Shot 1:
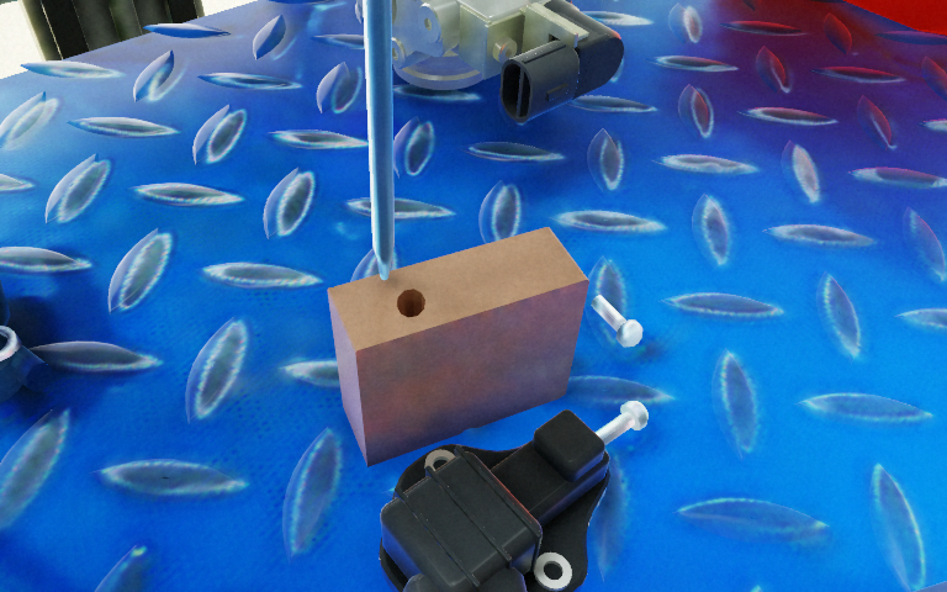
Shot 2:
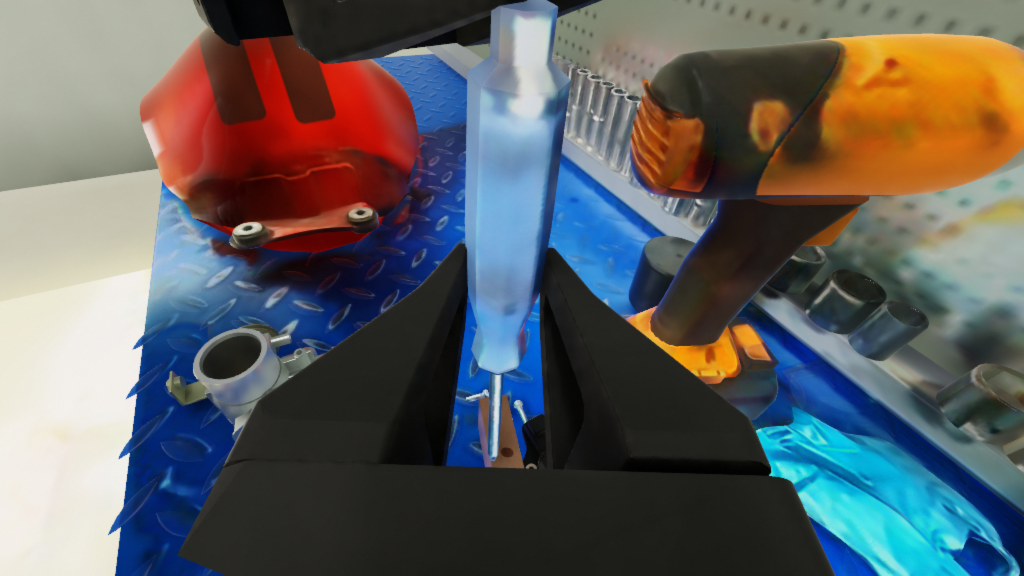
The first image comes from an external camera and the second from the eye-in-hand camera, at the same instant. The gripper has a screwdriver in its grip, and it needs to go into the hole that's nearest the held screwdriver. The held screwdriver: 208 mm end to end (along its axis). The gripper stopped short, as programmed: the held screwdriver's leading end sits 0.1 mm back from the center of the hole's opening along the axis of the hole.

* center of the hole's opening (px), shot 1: (411, 303)
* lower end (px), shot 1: (384, 276)
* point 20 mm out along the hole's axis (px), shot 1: (409, 226)
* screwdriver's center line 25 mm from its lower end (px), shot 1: (378, 176)
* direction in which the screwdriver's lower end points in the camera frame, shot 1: [-0.04, 0.69, 0.73]
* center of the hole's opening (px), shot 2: (507, 452)
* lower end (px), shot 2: (492, 459)
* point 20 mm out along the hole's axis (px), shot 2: (509, 436)
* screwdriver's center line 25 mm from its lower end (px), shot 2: (494, 439)
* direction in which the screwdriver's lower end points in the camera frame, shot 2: [-0.06, 0.71, 0.70]
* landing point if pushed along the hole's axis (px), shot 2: (492, 459)
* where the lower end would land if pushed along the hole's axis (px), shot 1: (384, 276)

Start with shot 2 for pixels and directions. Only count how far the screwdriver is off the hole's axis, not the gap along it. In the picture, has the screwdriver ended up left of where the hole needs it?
Yes

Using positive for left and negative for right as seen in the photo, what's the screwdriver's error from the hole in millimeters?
+7.4 mm

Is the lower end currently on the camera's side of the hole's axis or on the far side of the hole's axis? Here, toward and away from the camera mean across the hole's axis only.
camera's side

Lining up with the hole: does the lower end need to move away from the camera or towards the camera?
away

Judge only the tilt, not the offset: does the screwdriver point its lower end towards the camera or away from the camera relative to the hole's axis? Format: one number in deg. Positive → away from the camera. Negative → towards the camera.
0

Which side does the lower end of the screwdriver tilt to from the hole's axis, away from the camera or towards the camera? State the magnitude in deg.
0°

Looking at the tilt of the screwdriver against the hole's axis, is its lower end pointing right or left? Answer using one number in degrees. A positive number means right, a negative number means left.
0
